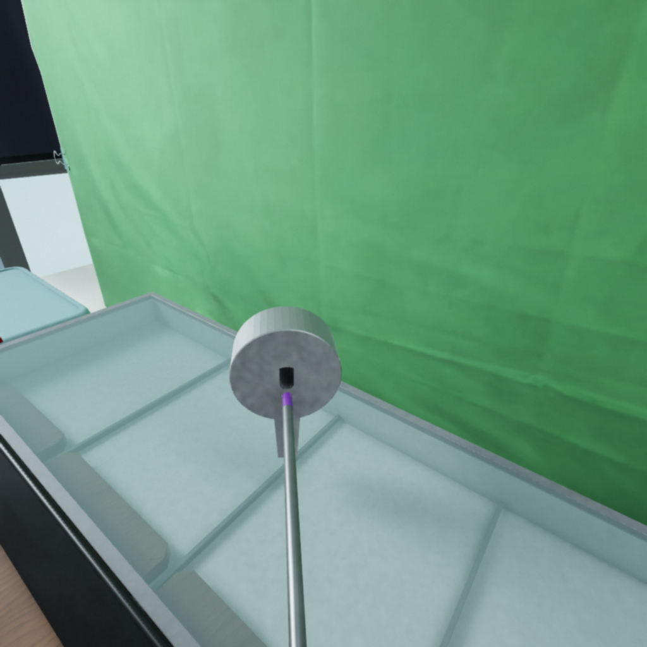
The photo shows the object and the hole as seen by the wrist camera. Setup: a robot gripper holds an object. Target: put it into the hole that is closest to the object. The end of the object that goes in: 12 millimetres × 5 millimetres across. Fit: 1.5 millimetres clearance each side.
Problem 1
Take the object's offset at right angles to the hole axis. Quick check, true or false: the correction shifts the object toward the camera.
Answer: True

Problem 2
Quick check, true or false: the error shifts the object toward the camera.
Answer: False

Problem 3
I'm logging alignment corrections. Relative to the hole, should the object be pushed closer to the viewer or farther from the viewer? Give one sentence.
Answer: It should be pushed closer to the viewer.

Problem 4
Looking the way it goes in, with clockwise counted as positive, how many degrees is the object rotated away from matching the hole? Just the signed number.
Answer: -5

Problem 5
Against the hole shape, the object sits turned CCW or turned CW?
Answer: CCW

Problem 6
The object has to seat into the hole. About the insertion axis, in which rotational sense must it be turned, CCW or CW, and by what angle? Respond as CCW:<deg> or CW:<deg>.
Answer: CW:5
